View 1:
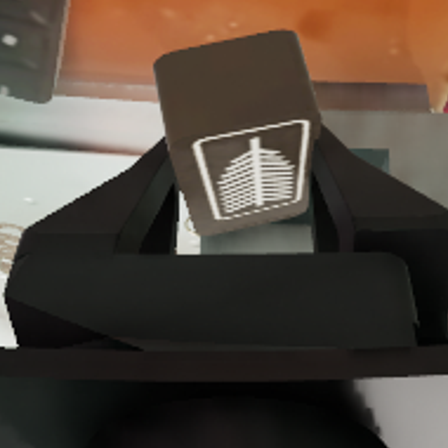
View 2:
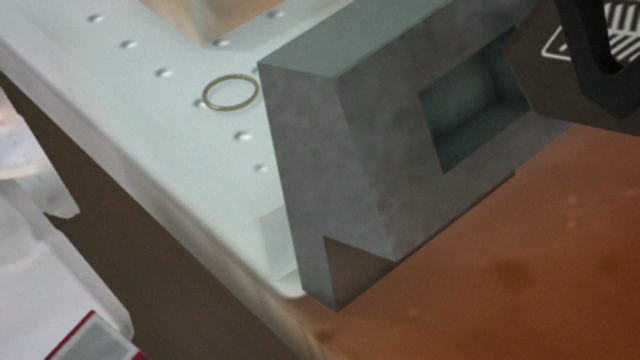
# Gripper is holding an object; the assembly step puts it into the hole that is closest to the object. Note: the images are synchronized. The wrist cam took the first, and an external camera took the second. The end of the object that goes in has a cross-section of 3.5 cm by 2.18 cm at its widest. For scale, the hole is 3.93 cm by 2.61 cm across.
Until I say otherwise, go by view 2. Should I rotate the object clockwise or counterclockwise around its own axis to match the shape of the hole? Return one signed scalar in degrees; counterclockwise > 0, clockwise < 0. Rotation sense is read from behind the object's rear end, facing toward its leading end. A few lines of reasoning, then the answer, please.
Across its leading end, its midline runs from (513, 79) to (573, 7)
Matched to the hole, that would run from (509, 68) to (577, 18)
So it's rolled about 14° counterclockwise
Answer: -14
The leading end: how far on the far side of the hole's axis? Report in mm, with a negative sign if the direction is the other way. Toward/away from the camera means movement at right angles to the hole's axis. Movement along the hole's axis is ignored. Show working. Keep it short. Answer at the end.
View 2: leading end at (543, 42), hole at (479, 99)
View 1: leading end at (244, 193), hole at (329, 186)
Let g be the gap along the axis, d the offset away from view 2's camera, and s the offset downward in view 2
s ≈ -18.4 mm
In view 2 it looks 14.6 mm out along the axis: 0.72 g + 0.7 d + 0.03 s = 14.6
In view 1 it looks -25.3 mm across the axis (right is positive): -0.92 d + 0.39 s = -25.3
Solving: g = 1.9 mm, d = 19.7 mm
Answer: 19.7
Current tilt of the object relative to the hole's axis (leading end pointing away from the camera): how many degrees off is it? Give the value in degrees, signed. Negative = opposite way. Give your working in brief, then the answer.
Leading end at (543, 42)
30 mm back along its center line: (629, 54)
If it were straight, that would be at (628, 54)
The difference has a component of 1.3 px away from the camera
At about 2.39 px/mm, that's 1.3 / 2.39 = 0.5 mm
Its rear end leans asin(0.5 / 30) = 1° that way, so its leading end points toward the camera
Answer: -1
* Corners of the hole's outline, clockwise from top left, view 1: (268, 147), (389, 149), (391, 226), (266, 224)
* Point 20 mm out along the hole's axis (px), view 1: (334, 163)
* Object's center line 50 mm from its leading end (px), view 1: (235, 128)
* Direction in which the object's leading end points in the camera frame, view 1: [0.04, 0.37, 0.93]
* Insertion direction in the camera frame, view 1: [0.03, 0.36, 0.93]
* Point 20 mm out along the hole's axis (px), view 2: (532, 109)
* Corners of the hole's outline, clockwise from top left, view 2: (417, 92), (514, 24), (536, 105), (443, 175)
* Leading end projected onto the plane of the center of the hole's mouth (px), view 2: (539, 42)
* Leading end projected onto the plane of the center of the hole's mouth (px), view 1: (244, 195)
